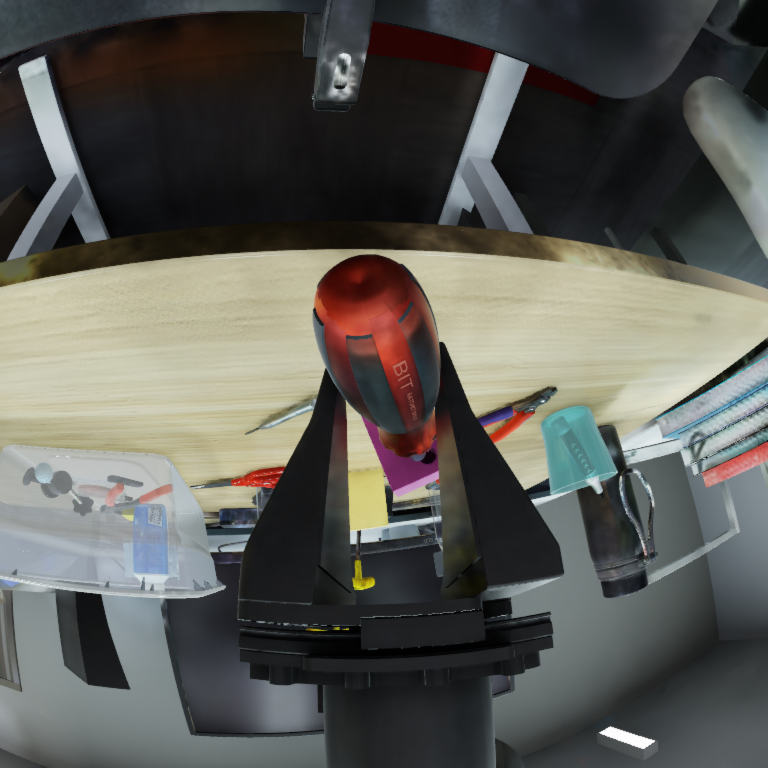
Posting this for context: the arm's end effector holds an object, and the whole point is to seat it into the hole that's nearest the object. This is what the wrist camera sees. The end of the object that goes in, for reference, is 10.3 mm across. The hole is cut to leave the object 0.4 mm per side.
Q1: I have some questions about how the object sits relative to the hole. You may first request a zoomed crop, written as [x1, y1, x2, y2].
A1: [360, 400, 460, 500]
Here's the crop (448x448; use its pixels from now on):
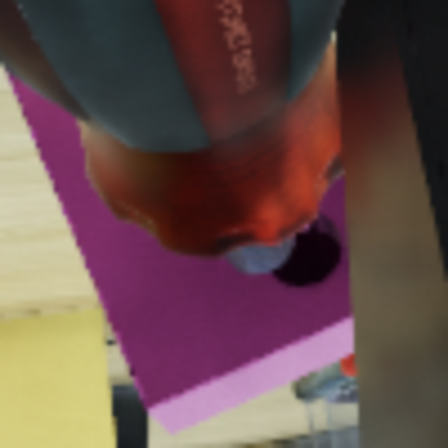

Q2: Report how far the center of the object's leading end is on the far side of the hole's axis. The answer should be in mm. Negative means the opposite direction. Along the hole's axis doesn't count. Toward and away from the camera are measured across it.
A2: -0.3

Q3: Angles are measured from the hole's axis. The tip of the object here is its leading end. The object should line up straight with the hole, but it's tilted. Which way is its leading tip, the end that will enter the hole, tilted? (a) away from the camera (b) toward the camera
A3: a

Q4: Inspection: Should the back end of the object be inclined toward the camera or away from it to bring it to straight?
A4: The back end should be inclined 3° away from the camera.

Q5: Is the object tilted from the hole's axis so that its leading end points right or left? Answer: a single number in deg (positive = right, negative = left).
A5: -1
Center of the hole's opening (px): [301, 247]
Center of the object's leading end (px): [256, 236]
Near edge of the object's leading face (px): [270, 272]
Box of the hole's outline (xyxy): [262, 209, 341, 286]
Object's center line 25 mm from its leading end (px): [240, 189]
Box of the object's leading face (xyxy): [216, 198, 295, 275]
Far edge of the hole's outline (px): [287, 211]
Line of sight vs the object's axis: 14°
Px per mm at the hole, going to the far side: 6.9
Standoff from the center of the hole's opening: 14.6 mm
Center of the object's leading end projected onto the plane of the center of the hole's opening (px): [267, 263]
